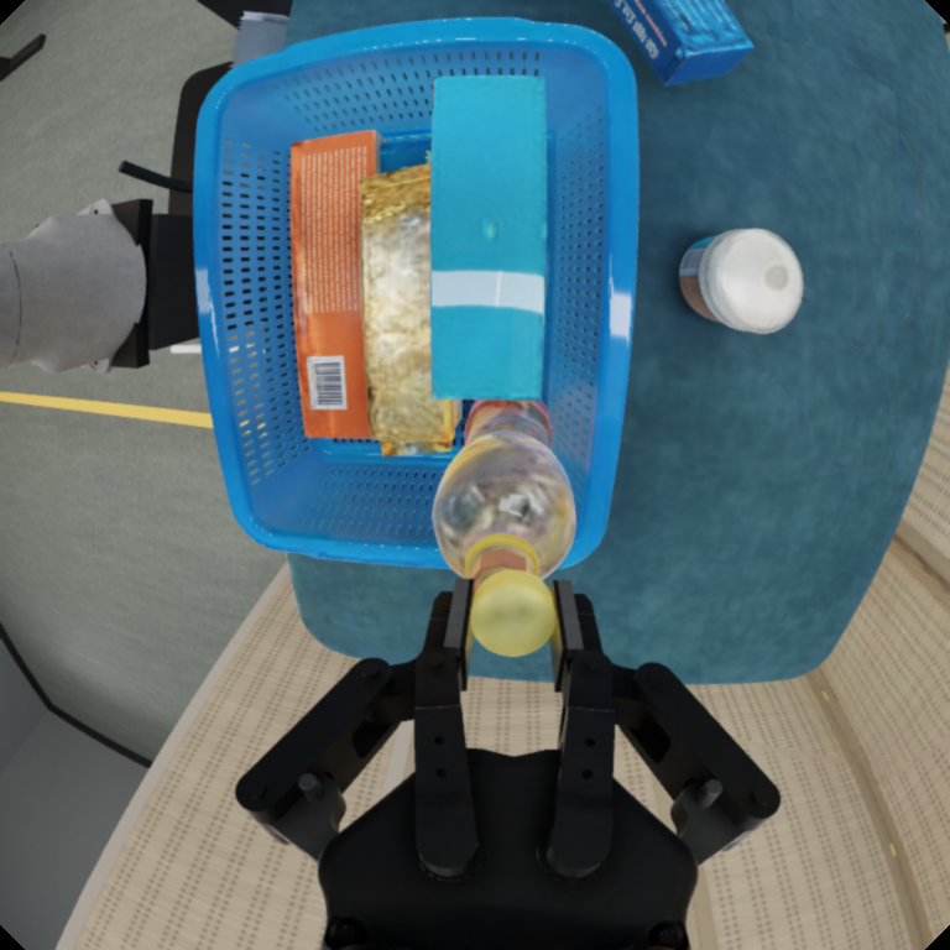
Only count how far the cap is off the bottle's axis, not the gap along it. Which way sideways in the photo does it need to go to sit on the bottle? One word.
left
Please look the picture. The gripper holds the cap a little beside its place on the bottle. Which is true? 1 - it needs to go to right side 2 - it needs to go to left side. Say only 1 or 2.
2
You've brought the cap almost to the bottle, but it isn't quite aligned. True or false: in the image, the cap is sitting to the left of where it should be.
False
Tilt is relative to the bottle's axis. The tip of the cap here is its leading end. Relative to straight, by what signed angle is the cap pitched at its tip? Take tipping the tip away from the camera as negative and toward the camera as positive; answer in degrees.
-14°
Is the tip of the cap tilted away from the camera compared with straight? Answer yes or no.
yes
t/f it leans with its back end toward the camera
true
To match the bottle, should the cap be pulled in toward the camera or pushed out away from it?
Pulled in
